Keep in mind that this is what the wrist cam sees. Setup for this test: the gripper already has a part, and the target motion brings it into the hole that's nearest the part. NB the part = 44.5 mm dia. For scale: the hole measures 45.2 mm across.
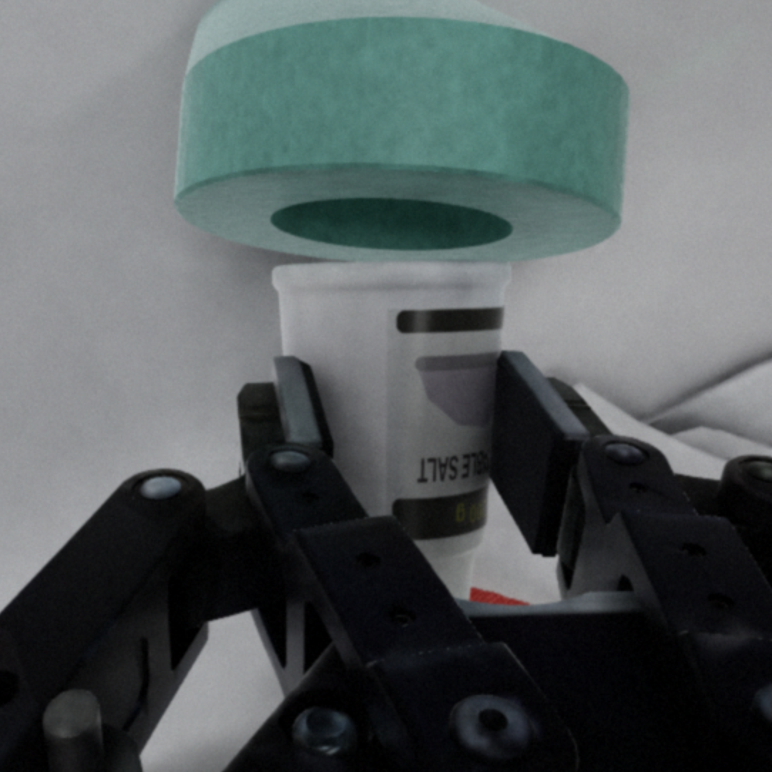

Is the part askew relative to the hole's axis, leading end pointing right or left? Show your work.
Leading end at (389, 261)
30 mm back along its center line: (387, 418)
If it were straight, that would be at (377, 420)
The difference has a component of 9.4 px right
At about 5.28 px/mm, that's 9.4 / 5.28 = 1.8 mm
Its tail end leans asin(1.8 / 30) = 3° that way, so its leading end points left
=> Left

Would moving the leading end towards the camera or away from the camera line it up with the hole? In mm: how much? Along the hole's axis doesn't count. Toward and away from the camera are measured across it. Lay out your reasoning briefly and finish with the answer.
Leading end at (389, 261), hole at (389, 227)
Gap along the axis ≈ 6.4 mm
Pushed straight in, it lands at (392, 227)
Its miss has a component of 0.2 px away from the camera
Scale that way ≈ 1.12 px/mm
Offset = 0.2 / 1.12 = 0.2 mm
=> Towards, 0.2 mm

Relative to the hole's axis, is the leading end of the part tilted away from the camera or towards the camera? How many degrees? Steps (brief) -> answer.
If it were straight, the part would be seen about 80° from end-on
It's seen about 89° from end-on
Its tail end leans 89 - 80 = 9° away from the camera, so its leading end points towards the camera
=> Towards, 9°

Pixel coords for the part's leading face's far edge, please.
(388, 263)

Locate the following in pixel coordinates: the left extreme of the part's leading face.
(273, 262)

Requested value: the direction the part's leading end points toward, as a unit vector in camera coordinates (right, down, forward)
[-0.01, -0.99, -0.15]

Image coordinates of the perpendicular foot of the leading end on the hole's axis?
(386, 261)
